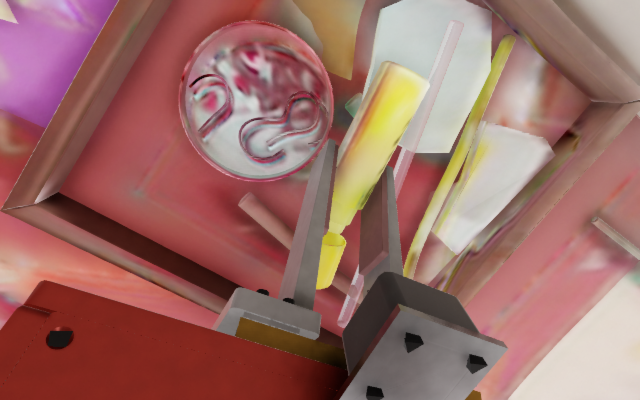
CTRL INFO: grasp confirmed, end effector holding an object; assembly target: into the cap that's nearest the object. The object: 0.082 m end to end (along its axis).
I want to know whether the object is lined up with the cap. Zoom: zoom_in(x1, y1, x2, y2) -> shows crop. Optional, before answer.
zoom_in(240, 100, 490, 350)
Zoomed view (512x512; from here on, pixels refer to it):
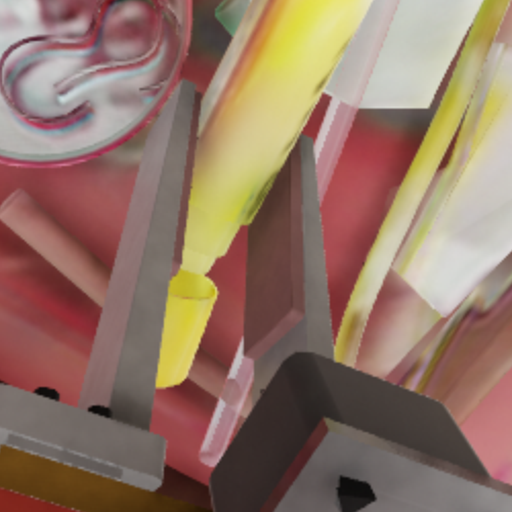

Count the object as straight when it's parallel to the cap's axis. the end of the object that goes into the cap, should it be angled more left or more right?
right

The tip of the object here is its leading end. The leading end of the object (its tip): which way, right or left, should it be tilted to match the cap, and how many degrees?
Right, 7.5°

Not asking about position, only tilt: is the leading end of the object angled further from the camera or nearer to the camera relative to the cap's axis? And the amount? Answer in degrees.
Further, 0.2°

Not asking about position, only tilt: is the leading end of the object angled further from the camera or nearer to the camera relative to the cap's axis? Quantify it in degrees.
Further, 0.2°
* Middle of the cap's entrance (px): (172, 277)
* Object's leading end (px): (178, 254)
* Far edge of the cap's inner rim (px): (177, 264)
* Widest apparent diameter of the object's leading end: 69 px
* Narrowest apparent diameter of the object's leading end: 23 px
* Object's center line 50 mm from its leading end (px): (272, 74)
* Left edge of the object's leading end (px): (148, 239)
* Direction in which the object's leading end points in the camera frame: [-0.43, 0.86, 0.29]
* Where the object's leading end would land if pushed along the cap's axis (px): (170, 277)
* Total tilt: 7.5°
